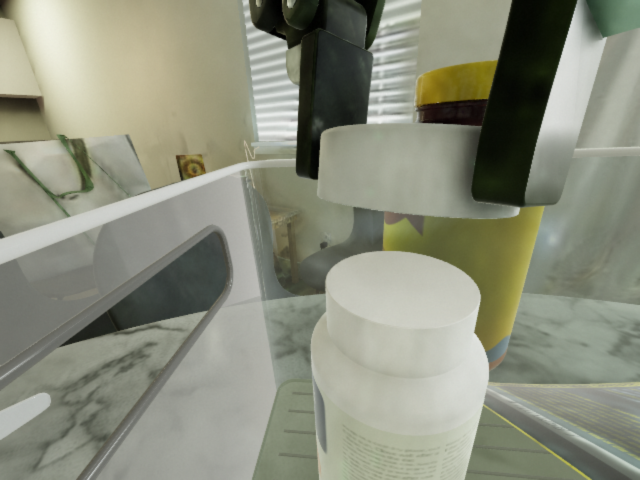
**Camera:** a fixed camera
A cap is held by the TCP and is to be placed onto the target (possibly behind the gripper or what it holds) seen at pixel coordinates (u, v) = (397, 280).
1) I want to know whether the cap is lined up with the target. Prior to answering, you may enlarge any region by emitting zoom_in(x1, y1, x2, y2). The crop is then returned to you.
zoom_in(280, 60, 640, 420)
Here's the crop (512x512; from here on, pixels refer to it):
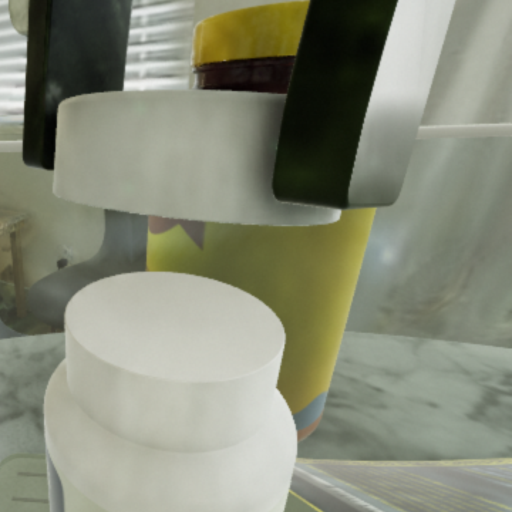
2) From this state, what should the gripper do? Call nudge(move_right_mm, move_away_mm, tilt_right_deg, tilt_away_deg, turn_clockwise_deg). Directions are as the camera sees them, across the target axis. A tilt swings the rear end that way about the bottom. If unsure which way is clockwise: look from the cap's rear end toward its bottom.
nudge(-1.3, -1.8, -4, -8, 0)
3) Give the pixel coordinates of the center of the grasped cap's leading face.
(182, 201)
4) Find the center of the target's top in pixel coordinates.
(167, 312)
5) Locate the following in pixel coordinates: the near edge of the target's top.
(161, 379)
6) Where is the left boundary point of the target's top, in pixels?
(67, 302)
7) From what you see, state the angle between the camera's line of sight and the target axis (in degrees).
60
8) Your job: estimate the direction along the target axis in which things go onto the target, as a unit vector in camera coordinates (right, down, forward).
[0.04, 0.93, 0.37]
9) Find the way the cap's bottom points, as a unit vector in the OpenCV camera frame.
[-0.06, 0.96, 0.26]
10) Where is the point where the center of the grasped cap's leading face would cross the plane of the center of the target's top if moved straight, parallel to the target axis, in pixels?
(174, 309)
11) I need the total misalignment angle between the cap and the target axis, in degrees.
9
